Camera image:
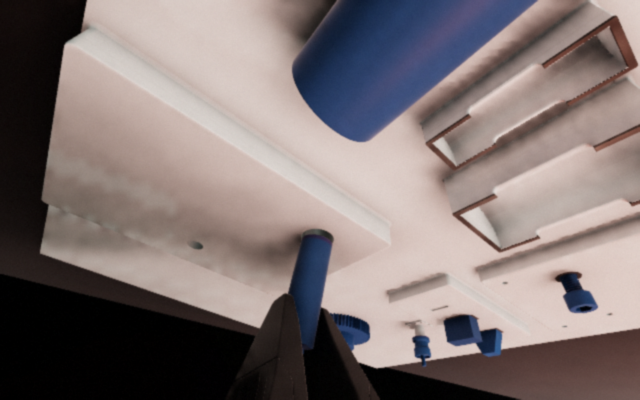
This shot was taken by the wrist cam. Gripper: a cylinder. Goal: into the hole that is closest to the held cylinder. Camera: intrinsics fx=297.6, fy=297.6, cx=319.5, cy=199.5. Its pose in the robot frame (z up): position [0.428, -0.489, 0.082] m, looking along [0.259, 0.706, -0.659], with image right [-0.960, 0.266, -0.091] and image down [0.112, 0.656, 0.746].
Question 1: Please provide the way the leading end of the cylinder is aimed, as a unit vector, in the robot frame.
[-0.13, -0.10, -0.99]
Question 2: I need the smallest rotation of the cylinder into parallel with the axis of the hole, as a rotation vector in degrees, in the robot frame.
[6, -8, 0]
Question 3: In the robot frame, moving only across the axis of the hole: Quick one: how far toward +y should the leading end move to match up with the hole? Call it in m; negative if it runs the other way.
0.002
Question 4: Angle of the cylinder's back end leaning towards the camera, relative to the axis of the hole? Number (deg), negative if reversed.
-8
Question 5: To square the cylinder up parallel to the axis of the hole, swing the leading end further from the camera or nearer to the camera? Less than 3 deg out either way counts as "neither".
Further
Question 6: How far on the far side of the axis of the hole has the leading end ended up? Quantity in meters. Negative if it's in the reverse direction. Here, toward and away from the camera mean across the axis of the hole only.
-0.002
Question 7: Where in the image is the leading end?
(317, 241)
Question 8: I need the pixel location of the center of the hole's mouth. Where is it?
(317, 238)
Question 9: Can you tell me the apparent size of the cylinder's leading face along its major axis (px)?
31 px
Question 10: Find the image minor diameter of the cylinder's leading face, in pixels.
13 px
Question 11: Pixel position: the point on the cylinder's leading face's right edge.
(332, 244)
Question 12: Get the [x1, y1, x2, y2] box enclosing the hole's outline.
[301, 229, 333, 247]
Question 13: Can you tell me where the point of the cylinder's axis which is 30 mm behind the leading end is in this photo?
(304, 300)
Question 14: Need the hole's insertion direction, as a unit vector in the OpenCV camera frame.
[0.09, -0.75, 0.66]
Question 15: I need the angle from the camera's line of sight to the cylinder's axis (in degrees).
65 deg
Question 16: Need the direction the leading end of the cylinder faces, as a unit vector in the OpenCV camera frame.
[0.19, -0.82, 0.54]
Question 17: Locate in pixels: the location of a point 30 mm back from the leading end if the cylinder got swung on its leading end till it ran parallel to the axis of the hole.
(310, 297)
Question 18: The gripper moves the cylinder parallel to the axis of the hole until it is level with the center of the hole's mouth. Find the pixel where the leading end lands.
(317, 236)
